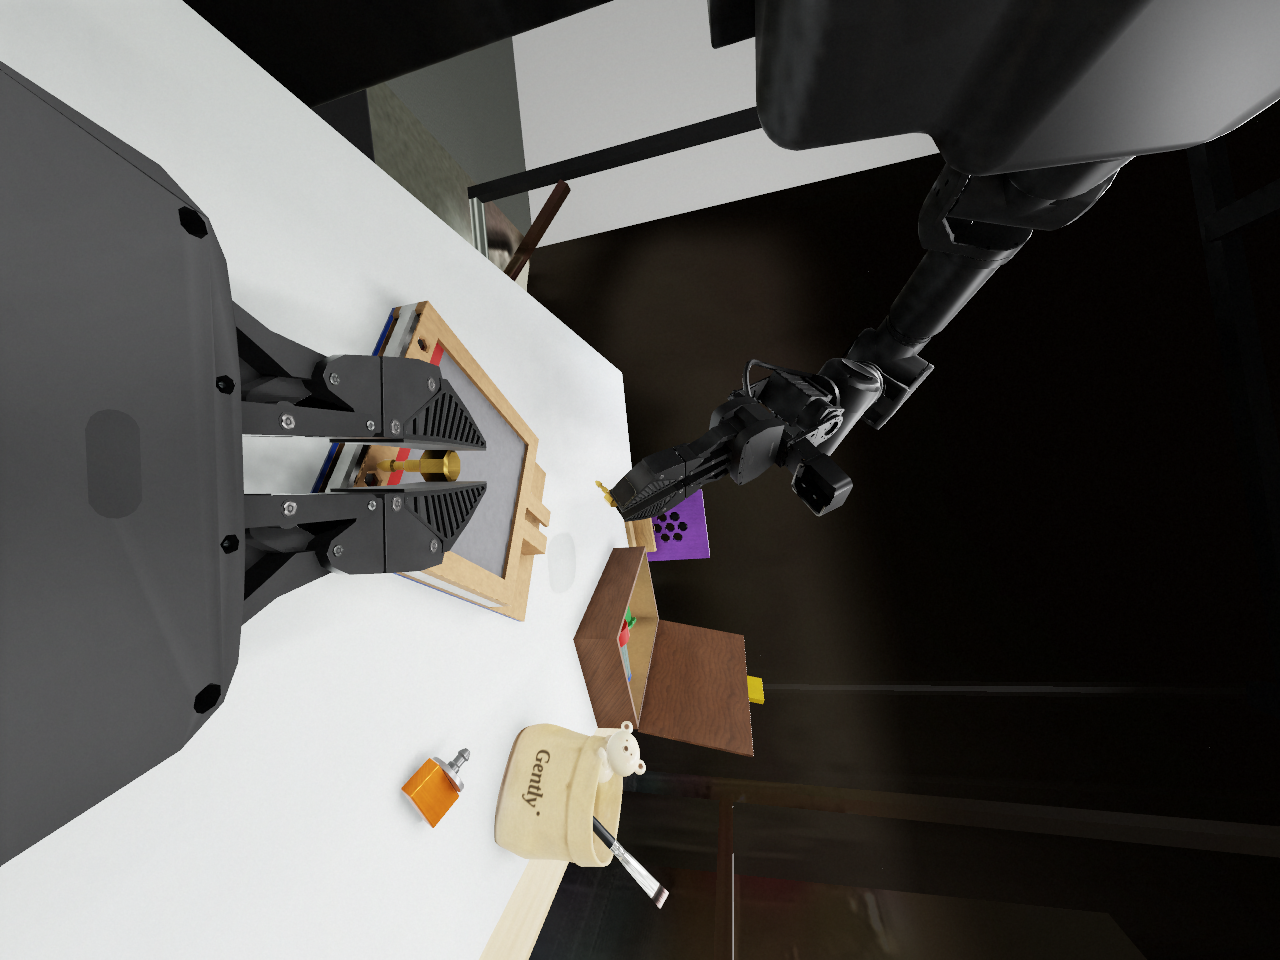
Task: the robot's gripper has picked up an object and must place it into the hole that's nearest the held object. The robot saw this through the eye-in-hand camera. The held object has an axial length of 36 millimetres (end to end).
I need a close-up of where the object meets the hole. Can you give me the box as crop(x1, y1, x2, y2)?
crop(350, 410, 460, 520)
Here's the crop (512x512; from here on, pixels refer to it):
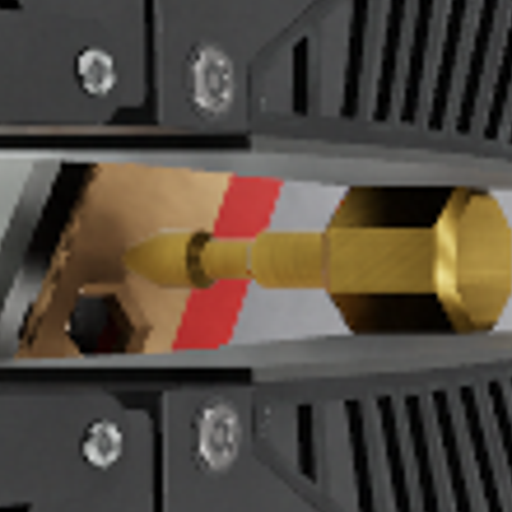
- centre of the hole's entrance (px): (109, 328)
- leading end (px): (129, 259)
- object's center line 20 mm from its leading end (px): (323, 260)
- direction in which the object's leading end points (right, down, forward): [-1.00, 0.00, 0.03]
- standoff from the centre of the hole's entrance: 1.1 mm
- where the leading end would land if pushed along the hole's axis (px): (120, 260)
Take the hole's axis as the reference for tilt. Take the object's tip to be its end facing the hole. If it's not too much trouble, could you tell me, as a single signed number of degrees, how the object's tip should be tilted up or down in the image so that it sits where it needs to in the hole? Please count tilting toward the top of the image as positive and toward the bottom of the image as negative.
-7°
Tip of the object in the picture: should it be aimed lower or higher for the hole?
lower
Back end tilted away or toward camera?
away
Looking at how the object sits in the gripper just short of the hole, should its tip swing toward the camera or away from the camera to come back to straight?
Its tip should swing 10° away from the camera.
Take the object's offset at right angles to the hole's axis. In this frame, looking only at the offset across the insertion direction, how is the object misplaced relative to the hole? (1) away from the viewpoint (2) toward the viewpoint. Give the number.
1
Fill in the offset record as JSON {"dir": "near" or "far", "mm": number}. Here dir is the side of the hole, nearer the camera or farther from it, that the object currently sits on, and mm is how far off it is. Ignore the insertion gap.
{"dir": "far", "mm": 2.7}
